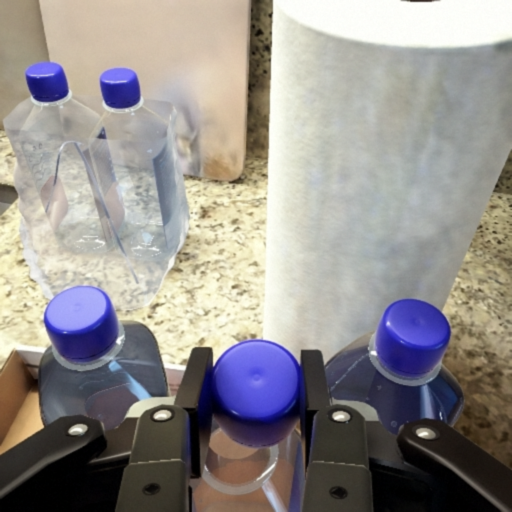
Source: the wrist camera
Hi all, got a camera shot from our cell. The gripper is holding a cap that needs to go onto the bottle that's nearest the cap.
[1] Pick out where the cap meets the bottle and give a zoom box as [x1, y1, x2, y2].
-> [150, 280, 360, 490]
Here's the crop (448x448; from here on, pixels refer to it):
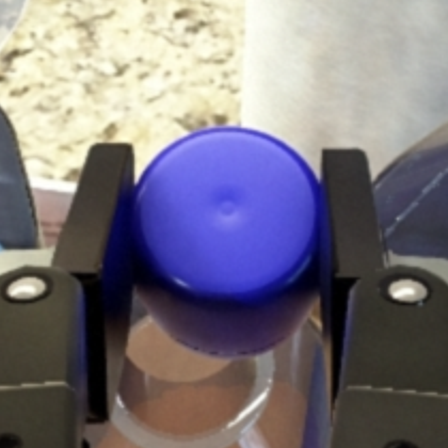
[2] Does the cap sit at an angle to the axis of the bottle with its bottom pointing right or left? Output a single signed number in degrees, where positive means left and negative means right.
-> -2
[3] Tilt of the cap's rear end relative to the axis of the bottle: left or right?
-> left
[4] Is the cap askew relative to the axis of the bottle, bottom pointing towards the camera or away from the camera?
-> away
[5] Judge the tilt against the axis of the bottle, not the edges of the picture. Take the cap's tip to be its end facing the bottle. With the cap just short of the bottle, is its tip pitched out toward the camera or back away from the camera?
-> Back away from the camera
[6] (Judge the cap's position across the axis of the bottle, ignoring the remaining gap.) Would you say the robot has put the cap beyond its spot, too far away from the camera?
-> No
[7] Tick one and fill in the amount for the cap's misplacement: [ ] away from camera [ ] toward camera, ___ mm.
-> Toward camera, 2.2 mm
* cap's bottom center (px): (229, 269)
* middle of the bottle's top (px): (183, 317)
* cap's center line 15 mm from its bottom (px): (228, 228)
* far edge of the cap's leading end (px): (227, 186)
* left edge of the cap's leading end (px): (138, 272)
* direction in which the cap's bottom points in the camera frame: [0.02, 0.64, 0.77]
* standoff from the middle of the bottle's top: 20.4 mm
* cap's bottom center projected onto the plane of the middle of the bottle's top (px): (228, 328)
